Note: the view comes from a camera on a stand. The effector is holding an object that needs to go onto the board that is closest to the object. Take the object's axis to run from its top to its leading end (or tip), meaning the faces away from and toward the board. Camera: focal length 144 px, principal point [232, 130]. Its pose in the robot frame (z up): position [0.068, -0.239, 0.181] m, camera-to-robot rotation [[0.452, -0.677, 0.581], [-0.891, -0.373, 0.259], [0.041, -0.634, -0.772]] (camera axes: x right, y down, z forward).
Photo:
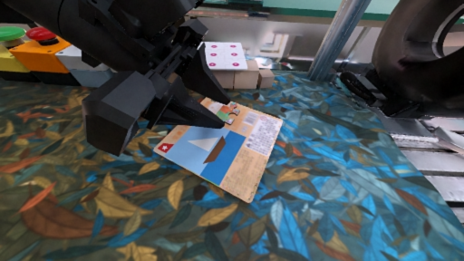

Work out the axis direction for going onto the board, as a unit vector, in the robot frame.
[0.00, 0.00, -1.00]
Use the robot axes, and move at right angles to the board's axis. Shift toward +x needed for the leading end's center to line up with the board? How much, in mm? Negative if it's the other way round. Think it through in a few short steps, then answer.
Move to the right ≈ -2.7 mm, along [0.47, -0.88, 0.00]
Move further from the camera ≈ -6.0 mm, along [0.88, 0.47, 0.00]
x: -2.7 × 0.47 + -6.0 × 0.88 = -6.5 mm
So: -6.5
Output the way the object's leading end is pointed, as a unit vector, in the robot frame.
[0.01, -0.04, -1.00]
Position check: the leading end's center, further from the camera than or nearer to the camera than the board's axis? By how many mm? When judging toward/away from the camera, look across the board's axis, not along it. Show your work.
Leading end at [226, 115], board at [224, 133]
Gap along the axis ≈ 32.9 mm
Pushed straight on, it lands at [226, 130]
Its miss has a component of 3.0 px further from the camera
Scale that way ≈ 0.51 px/mm
Offset = 3.0 / 0.51 = 5.9 mm
So: further, 5.9 mm
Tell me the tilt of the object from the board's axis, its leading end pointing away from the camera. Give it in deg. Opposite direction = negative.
0
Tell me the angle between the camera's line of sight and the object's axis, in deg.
46 deg
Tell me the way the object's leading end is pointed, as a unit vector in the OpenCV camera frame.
[-0.01, 0.64, 0.77]
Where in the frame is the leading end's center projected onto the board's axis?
[224, 118]
